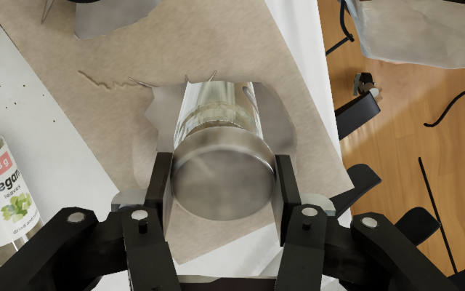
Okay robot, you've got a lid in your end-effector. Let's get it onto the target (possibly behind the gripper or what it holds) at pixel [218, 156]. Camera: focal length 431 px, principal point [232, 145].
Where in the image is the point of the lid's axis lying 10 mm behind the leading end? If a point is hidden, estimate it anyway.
[223, 183]
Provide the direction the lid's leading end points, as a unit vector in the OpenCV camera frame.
[-0.01, -0.65, 0.76]
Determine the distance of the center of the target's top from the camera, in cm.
19.6 cm
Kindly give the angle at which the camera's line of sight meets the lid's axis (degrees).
43 deg
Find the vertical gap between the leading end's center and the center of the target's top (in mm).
10 mm
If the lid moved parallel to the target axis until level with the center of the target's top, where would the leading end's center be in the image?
[223, 155]
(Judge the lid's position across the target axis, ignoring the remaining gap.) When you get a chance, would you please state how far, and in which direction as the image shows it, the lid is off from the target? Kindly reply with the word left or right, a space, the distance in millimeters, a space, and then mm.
right 2 mm
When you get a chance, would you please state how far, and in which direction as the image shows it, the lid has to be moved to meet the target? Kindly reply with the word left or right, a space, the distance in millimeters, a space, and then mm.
left 2 mm
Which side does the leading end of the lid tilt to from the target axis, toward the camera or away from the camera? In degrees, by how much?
toward, 15 deg
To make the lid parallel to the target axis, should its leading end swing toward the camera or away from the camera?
away
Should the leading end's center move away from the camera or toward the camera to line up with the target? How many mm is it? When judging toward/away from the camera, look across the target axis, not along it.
0 mm
